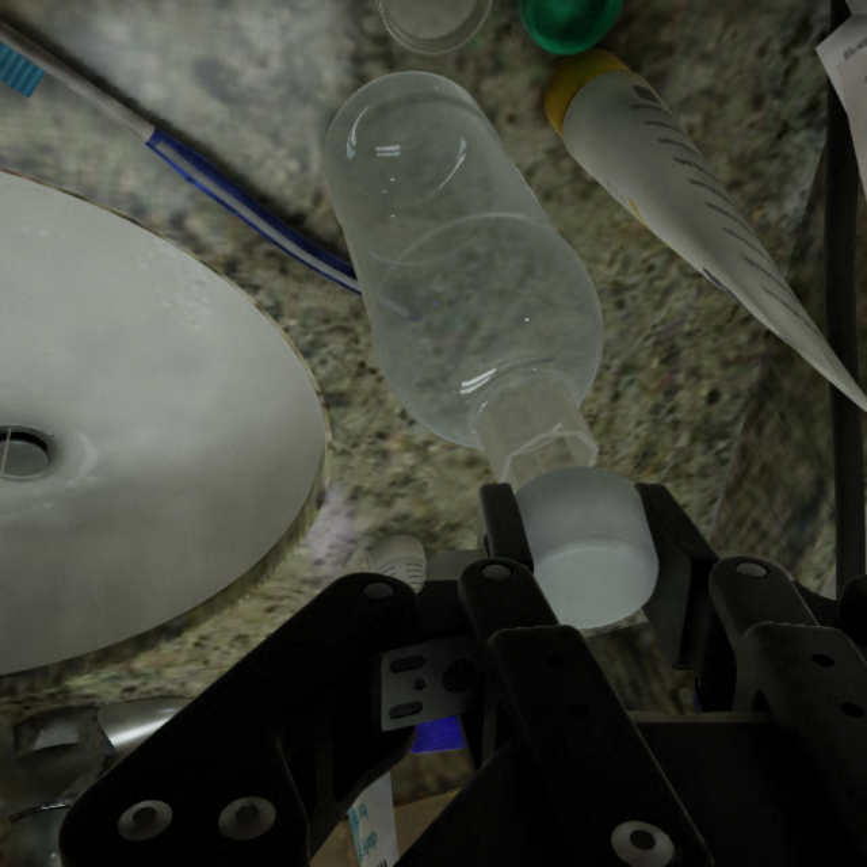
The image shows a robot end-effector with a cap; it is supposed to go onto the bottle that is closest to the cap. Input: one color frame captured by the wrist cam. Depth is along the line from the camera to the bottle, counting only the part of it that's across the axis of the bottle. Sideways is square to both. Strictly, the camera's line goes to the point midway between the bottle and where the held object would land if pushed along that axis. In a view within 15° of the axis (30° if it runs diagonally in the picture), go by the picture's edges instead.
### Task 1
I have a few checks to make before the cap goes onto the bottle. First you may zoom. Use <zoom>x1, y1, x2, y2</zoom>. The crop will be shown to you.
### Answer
<zoom>400, 350, 680, 630</zoom>
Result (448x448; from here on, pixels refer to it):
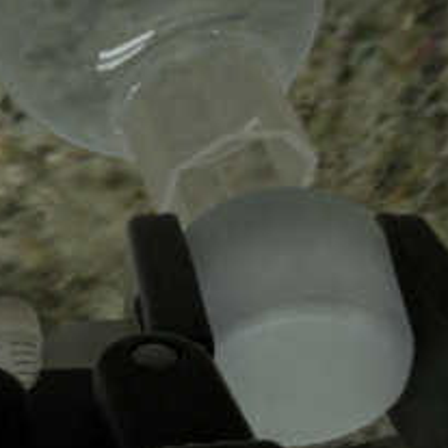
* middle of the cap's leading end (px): [276, 266]
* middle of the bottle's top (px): [238, 188]
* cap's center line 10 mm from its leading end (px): [288, 324]
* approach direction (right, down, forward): [-0.22, -0.70, 0.68]
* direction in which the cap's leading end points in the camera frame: [-0.02, -0.64, 0.77]
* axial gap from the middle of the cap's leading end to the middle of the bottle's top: 14.6 mm
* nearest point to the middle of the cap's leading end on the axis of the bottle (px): [274, 268]
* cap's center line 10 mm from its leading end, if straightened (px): [303, 327]
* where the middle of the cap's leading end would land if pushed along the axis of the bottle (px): [240, 186]

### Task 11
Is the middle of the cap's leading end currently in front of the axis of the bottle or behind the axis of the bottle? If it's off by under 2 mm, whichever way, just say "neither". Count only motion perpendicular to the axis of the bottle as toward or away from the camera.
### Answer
neither

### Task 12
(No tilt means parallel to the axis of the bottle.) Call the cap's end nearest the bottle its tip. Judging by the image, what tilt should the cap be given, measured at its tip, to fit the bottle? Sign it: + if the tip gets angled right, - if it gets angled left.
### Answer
-9°

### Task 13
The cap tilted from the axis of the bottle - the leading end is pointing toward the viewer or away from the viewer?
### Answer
away

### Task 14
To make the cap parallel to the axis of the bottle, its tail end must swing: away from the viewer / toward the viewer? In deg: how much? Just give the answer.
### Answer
10° away
